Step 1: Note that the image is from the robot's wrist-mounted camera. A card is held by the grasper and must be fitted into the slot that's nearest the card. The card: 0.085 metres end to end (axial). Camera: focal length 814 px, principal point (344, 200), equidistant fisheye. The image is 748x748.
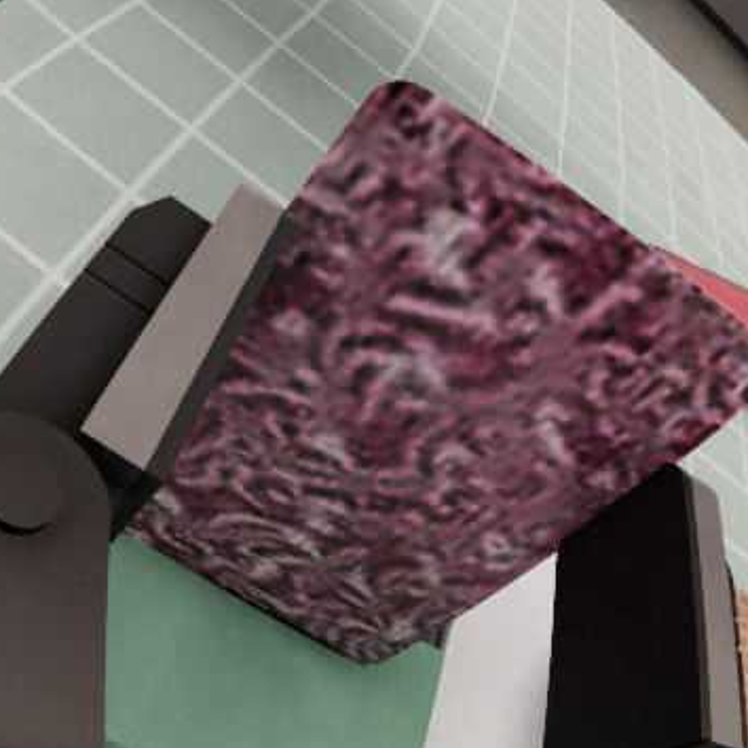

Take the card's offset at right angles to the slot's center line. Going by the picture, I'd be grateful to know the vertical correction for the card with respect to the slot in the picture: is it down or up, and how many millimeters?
Up, 4.4 mm

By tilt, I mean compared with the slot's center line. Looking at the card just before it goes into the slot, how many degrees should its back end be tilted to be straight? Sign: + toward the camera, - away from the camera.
+4°

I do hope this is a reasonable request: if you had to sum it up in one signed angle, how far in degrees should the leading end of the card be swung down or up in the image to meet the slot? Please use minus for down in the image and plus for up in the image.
+8°

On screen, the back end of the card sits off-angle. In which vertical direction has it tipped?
Up
